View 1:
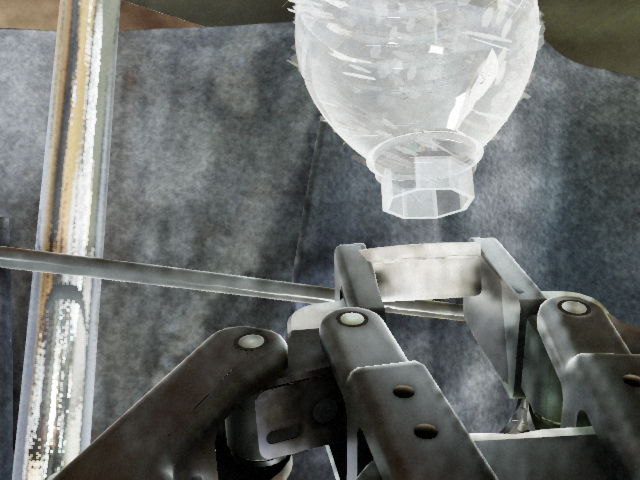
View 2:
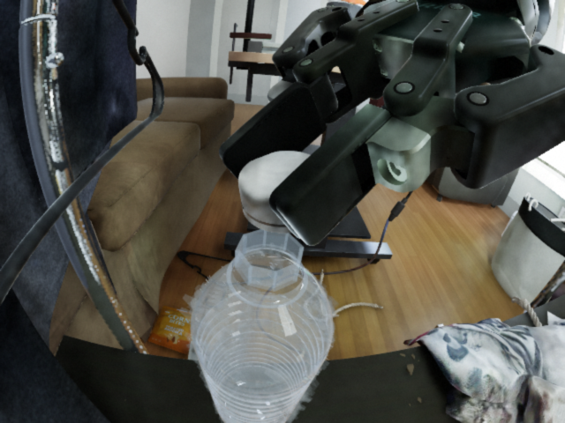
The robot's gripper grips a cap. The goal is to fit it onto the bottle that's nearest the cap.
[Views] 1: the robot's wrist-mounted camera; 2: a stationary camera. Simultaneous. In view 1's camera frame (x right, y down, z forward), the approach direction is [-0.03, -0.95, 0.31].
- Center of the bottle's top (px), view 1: [427, 204]
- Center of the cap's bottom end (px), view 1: [418, 247]
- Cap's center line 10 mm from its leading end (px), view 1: [420, 290]
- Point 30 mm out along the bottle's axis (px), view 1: [437, 322]
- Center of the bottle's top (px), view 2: [270, 249]
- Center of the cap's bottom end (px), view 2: [285, 201]
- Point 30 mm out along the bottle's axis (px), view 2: [280, 164]
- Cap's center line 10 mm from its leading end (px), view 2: [283, 176]
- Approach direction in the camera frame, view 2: [-0.11, 0.84, 0.54]
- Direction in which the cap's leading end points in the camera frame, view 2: [0.06, 0.74, 0.67]
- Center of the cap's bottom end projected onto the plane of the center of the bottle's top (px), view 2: [281, 234]
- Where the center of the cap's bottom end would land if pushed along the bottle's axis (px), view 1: [413, 193]
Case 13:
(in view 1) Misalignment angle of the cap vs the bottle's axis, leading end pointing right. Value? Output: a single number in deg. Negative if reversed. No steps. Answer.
0
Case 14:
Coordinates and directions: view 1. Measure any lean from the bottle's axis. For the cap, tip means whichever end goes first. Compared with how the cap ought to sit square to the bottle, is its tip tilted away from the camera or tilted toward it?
Toward it
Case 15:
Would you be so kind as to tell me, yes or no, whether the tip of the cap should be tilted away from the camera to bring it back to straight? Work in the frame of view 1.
Yes
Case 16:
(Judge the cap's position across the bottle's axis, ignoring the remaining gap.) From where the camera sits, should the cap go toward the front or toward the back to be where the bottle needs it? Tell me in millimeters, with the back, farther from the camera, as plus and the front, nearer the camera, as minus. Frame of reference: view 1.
+8 mm
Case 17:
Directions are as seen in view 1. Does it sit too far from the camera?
No.
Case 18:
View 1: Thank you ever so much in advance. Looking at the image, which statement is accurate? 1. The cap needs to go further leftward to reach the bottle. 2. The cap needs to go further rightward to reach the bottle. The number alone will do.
2
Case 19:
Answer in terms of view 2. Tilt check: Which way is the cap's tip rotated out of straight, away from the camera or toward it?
The tip is rotated 10° away from the camera.
